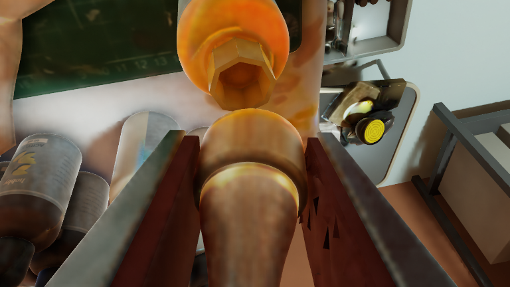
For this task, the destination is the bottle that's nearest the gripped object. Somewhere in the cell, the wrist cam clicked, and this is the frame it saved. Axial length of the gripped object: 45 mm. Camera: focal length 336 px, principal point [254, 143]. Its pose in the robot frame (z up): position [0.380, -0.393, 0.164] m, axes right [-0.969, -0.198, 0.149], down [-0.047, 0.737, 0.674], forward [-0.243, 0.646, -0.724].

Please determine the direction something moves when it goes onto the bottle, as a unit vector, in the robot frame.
[0.00, 0.00, -1.00]
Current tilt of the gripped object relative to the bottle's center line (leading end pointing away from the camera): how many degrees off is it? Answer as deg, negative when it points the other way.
+9
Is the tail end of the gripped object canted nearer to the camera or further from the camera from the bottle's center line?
Nearer
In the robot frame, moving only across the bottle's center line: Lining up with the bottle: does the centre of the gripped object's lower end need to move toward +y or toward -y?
-y
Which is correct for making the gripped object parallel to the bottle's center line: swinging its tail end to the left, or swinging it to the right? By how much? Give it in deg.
Right, 9°
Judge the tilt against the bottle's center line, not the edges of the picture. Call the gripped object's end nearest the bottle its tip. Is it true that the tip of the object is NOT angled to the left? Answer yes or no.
yes
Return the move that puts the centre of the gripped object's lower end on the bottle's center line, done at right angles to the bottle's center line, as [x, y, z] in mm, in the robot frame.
[0.1, -3.3, 0.0]
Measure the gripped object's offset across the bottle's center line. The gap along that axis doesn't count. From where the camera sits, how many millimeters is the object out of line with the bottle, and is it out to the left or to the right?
1 mm, to the left
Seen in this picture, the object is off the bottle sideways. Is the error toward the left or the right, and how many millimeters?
Toward the left, 1 mm
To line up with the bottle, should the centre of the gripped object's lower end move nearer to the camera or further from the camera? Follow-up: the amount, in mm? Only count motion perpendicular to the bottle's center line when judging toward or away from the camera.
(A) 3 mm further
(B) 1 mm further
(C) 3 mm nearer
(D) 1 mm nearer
C
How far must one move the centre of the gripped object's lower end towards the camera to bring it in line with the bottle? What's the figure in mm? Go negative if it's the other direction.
+3
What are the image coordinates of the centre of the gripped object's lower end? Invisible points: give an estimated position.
[252, 152]
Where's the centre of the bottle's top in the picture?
[242, 86]
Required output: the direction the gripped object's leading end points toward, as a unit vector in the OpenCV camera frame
[0.03, -0.58, 0.82]
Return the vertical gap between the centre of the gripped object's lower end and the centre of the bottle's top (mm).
21 mm
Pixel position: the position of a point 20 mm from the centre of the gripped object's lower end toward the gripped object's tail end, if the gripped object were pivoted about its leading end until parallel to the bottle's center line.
[268, 228]
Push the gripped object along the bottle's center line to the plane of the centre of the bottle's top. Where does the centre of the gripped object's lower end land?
[241, 97]
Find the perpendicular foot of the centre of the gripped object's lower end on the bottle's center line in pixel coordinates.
[255, 141]
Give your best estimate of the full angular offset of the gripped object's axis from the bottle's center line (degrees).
13°
